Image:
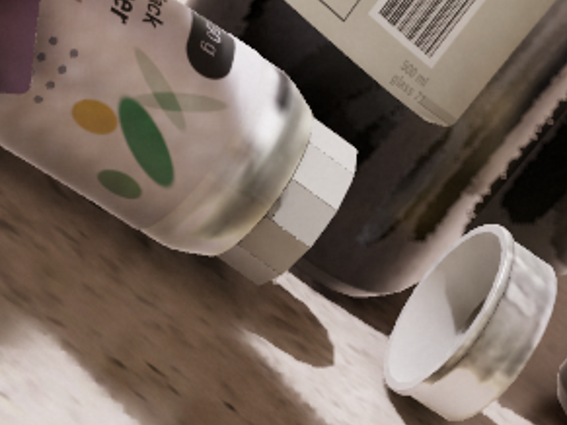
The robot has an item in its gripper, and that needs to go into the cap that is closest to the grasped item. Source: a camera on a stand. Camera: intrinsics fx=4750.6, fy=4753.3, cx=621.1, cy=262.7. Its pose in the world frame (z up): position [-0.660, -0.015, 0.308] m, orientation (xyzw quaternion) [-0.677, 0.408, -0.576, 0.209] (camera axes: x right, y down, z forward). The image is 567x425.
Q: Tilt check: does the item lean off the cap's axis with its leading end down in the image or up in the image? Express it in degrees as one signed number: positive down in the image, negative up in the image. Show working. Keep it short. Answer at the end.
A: Leading end at [301, 213]
50 mm back along its center line: [117, 80]
If it were straight, that would be at [117, 83]
The difference has a component of 2.7 px up in the image
At about 4.78 px/mm, that's 2.7 / 4.78 = 0.6 mm
Its back end leans asin(0.6 / 50) = 1° that way, so its leading end points down in the image
So: 1

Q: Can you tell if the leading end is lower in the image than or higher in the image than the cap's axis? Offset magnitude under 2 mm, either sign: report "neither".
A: neither

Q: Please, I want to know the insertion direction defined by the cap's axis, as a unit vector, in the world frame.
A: [0.21, -0.98, -0.05]

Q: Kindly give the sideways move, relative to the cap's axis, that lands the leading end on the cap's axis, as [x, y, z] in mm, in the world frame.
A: [-1.9, -0.5, 2.0]

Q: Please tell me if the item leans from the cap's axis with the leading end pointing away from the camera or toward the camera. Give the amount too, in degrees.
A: 1° toward

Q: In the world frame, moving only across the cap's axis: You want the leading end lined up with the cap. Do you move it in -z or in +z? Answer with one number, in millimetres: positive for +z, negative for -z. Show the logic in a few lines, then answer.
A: Move down in the image ≈ -1.3 mm, along [-0.28, -0.01, -0.96]
Move away from the camera ≈ -2.4 mm, along [0.94, 0.22, -0.28]
z: -1.3 × -0.96 + -2.4 × -0.28 = 1.9 mm
So: 1.9
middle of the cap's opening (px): [445, 307]
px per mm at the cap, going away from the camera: 1.7
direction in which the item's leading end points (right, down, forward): [0.75, 0.55, 0.37]
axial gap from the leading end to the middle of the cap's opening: 38.5 mm
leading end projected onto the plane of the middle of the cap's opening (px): [438, 309]
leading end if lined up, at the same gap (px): [308, 210]
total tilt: 1°
